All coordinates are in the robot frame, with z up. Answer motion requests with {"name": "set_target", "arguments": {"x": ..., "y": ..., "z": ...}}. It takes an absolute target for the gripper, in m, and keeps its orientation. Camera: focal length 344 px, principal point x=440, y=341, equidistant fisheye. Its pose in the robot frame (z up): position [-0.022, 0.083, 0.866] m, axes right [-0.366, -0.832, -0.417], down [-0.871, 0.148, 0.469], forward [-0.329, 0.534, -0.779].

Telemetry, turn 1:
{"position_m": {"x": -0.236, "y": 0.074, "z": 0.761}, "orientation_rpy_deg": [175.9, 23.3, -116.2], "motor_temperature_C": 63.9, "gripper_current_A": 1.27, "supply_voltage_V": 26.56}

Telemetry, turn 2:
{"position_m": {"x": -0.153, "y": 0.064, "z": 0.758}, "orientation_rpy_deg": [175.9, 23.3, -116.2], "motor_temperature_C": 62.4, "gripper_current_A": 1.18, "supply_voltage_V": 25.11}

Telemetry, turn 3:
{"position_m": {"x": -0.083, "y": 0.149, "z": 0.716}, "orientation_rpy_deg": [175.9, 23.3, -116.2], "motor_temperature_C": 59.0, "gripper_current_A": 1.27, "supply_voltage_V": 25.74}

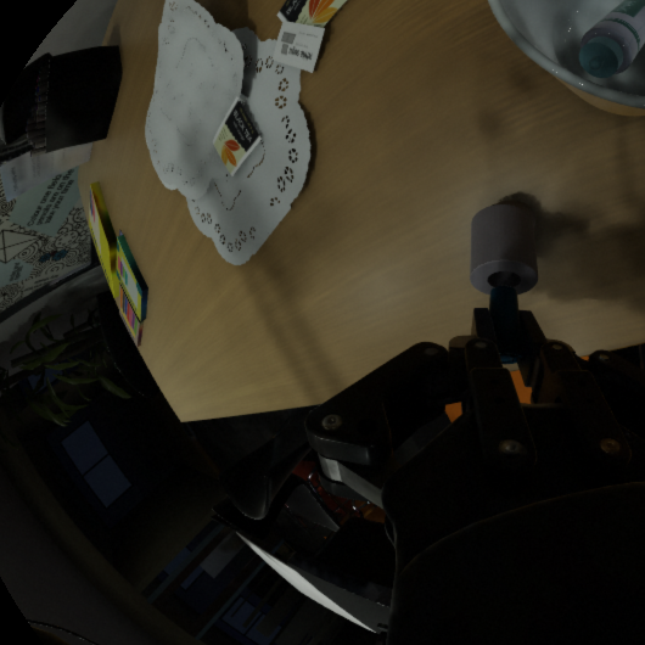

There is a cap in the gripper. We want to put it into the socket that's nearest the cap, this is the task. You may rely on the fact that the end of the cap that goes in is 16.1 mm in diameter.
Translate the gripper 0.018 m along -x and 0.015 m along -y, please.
{"name": "set_target", "arguments": {"x": -0.101, "y": 0.134, "z": 0.716}}
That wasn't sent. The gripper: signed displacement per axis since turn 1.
{"x": 0.153, "y": 0.075, "z": -0.045}
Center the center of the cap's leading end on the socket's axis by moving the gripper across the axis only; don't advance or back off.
{"name": "set_target", "arguments": {"x": -0.082, "y": 0.148, "z": 0.717}}
